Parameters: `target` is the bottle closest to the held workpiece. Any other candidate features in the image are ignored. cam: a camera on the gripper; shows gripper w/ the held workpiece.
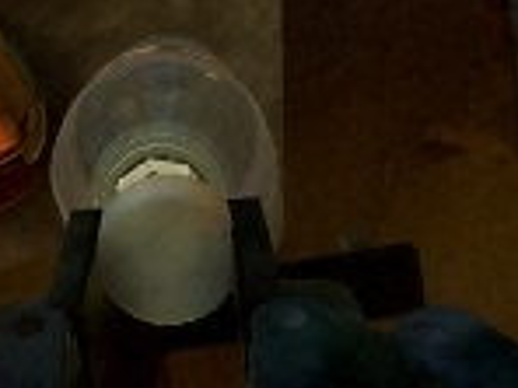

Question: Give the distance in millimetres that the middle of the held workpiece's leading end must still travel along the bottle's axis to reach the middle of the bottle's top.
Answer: Hard to tell at this size: probably 2 to 20 mm. A closer look would help.
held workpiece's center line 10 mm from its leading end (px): [167, 260]
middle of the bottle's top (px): [160, 215]
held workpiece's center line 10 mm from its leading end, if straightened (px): [167, 255]
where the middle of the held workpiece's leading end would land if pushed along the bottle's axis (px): [168, 216]
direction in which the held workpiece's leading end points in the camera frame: [0.05, -0.23, 0.97]
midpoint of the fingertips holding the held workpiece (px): [170, 247]
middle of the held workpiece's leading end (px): [168, 239]
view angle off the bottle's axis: 16°
